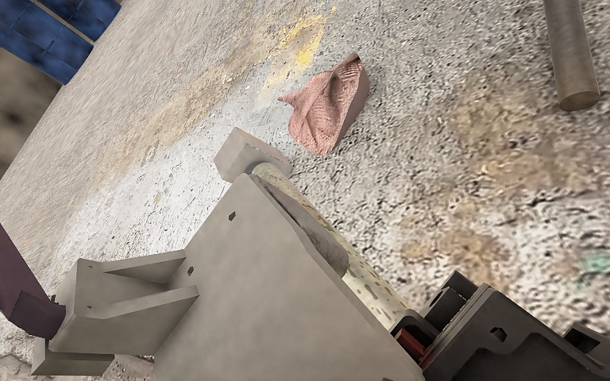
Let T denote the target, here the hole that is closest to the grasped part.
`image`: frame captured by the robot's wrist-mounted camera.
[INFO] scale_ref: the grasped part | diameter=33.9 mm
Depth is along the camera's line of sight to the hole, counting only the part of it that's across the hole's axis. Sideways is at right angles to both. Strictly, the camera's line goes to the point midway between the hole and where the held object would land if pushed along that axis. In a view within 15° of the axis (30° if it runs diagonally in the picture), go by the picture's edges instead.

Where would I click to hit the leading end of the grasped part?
[265, 176]
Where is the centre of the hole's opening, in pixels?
[257, 173]
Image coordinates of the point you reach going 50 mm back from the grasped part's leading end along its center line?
[277, 192]
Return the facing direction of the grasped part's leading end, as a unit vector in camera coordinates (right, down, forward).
[-0.37, -0.37, 0.85]
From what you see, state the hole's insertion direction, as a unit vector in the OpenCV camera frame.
[-0.43, -0.55, 0.72]
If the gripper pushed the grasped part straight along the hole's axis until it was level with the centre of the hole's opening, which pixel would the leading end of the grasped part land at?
[260, 168]
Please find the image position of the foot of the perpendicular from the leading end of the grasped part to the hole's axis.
[262, 181]
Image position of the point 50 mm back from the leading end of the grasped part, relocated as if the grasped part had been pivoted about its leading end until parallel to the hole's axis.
[281, 200]
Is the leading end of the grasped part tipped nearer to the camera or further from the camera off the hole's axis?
Further
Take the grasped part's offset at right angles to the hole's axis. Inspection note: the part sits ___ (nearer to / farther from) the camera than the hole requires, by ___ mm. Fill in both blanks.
Nearer to, 5 mm
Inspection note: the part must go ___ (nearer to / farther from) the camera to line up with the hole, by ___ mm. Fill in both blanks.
Farther from, 5 mm
